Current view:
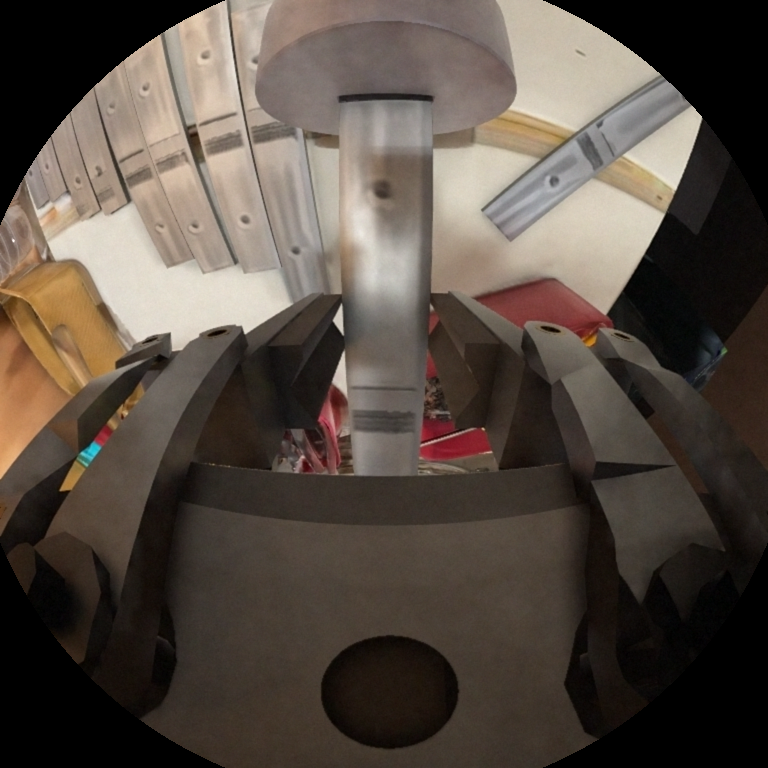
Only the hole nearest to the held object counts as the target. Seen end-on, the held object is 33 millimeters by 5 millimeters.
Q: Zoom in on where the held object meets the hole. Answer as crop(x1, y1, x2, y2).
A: crop(230, 0, 670, 440)
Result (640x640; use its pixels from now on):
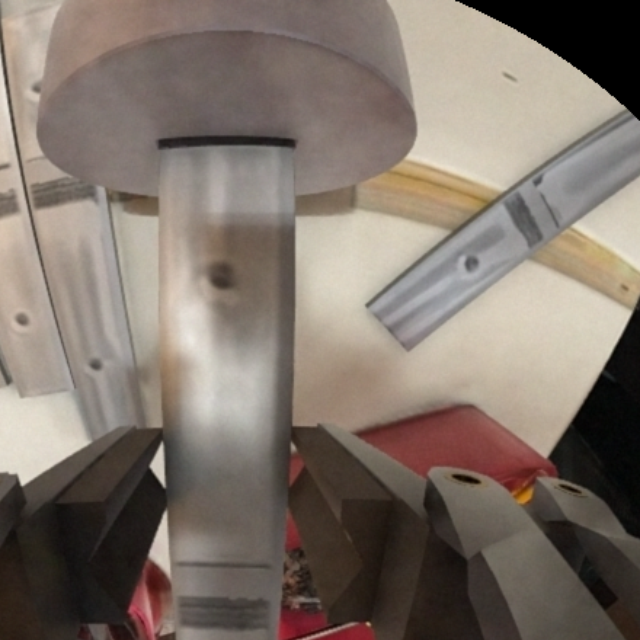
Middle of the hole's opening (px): (226, 141)
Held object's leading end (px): (226, 150)
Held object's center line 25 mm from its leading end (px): (226, 231)
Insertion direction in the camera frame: [-0.01, -0.89, -0.46]
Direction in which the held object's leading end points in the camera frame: [0.00, -0.89, -0.46]
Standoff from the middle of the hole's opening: 1.4 mm
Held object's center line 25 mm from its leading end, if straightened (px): (227, 231)
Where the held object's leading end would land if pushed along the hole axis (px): (226, 145)

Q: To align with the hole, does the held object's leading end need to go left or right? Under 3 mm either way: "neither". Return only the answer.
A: neither

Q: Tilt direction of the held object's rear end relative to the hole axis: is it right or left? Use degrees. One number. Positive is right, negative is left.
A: -1

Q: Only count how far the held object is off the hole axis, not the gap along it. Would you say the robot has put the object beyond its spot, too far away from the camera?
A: Yes

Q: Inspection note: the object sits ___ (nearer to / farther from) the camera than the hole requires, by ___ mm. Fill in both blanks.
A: Farther from, 2.7 mm

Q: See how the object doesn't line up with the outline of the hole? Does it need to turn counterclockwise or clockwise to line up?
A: clockwise
